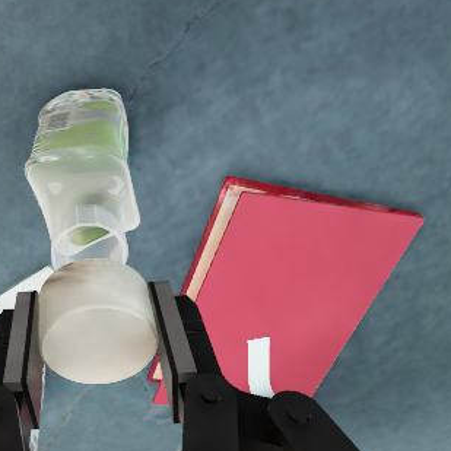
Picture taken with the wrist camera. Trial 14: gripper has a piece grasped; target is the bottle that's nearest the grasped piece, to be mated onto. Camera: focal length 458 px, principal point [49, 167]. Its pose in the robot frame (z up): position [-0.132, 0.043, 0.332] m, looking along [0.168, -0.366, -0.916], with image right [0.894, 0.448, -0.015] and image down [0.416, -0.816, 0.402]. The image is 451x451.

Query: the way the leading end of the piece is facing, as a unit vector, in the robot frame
[-0.07, 0.09, -0.99]
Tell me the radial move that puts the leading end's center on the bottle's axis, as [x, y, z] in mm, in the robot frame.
[3.7, -5.3, 0.0]
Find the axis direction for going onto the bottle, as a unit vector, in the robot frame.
[0.00, 0.00, -1.00]
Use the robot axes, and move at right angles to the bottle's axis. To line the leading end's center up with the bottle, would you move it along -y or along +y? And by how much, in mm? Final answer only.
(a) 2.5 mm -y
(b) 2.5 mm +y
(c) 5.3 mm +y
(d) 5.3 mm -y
d
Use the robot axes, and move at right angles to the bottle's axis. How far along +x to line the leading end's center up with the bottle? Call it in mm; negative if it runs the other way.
3.7
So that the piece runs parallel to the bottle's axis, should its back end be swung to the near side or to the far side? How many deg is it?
7 degrees to the near side
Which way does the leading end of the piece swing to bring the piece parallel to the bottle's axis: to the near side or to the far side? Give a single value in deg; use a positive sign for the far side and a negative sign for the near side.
7
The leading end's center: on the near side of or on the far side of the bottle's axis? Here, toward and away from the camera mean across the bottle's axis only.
near side
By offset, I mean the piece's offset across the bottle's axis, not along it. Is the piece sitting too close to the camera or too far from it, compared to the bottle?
Too close
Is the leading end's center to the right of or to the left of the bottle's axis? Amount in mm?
0.1 mm left
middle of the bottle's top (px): [88, 255]
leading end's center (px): [93, 300]
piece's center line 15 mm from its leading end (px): [97, 335]
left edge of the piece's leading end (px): [39, 305]
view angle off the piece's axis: 47 degrees
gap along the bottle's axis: 36.8 mm
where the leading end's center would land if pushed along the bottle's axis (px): [87, 242]
